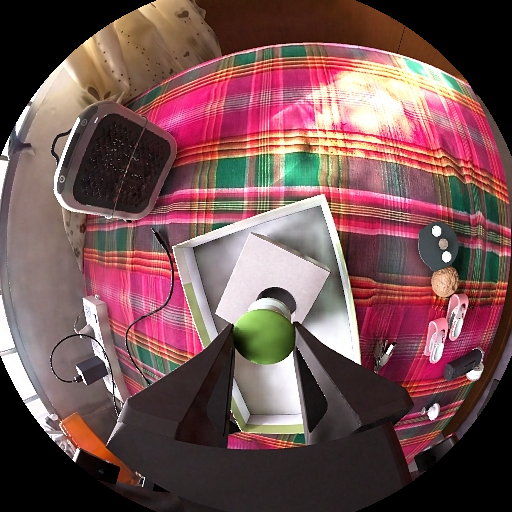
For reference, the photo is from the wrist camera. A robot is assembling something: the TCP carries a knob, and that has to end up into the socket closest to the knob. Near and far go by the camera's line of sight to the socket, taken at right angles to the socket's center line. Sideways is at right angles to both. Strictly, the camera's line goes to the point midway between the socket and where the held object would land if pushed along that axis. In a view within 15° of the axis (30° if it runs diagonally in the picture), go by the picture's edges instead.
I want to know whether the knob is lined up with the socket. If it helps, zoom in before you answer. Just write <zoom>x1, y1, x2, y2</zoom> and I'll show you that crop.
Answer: <zoom>220, 270, 320, 370</zoom>
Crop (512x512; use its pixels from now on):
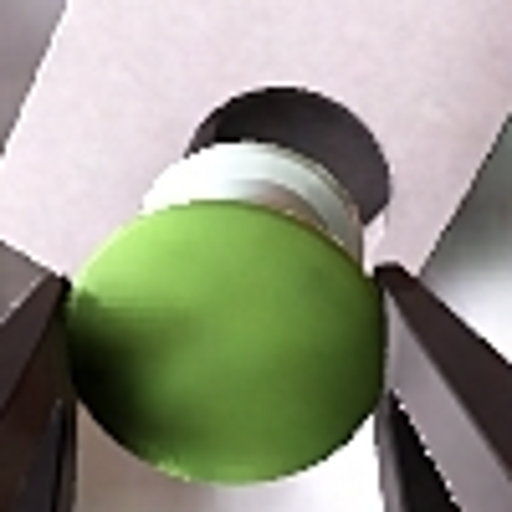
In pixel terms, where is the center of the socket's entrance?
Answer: [283, 191]
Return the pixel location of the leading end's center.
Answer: [249, 249]
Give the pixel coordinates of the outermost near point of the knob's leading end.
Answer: [306, 154]
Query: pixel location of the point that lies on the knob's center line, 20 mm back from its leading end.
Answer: [233, 314]
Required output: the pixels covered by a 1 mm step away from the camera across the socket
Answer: 6.1
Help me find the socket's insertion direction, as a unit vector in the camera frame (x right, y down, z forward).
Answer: [0.28, -0.05, 0.96]
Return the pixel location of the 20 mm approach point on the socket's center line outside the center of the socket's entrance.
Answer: [255, 237]
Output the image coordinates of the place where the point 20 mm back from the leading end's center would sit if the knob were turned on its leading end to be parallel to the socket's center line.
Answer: [211, 309]
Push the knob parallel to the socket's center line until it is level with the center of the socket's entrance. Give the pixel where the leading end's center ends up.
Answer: [277, 203]
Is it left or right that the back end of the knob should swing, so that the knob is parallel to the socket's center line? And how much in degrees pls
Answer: 7.1° left
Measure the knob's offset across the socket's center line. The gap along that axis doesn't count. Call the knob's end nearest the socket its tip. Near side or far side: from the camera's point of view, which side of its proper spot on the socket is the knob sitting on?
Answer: Far side
